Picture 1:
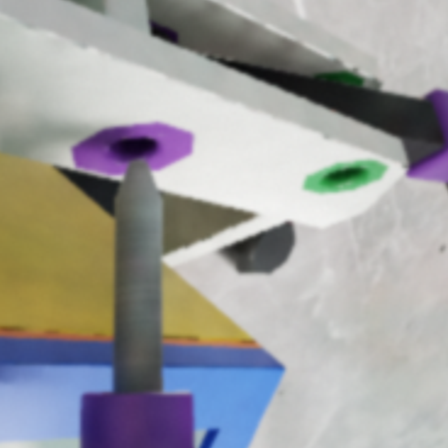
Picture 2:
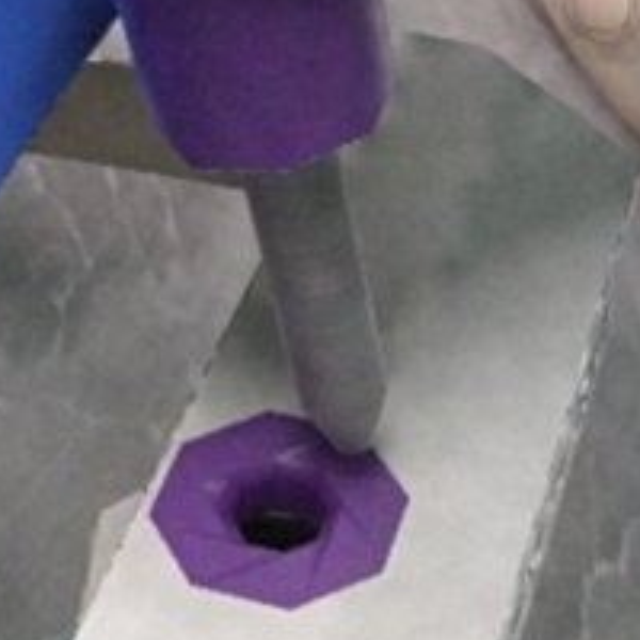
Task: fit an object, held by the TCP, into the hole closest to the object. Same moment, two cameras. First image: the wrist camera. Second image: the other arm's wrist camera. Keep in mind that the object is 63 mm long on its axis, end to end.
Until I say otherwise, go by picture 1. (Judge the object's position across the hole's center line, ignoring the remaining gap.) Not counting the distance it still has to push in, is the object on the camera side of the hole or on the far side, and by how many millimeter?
On the camera side, 5.6 mm.

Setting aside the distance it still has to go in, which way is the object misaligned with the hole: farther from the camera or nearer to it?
Nearer

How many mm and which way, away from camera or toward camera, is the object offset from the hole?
5.6 mm toward the camera.

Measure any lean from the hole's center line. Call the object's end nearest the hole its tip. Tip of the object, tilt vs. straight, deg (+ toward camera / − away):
8.1°

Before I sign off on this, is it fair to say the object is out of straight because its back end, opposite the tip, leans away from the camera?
Yes

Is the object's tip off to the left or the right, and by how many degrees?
The right, 7.1°
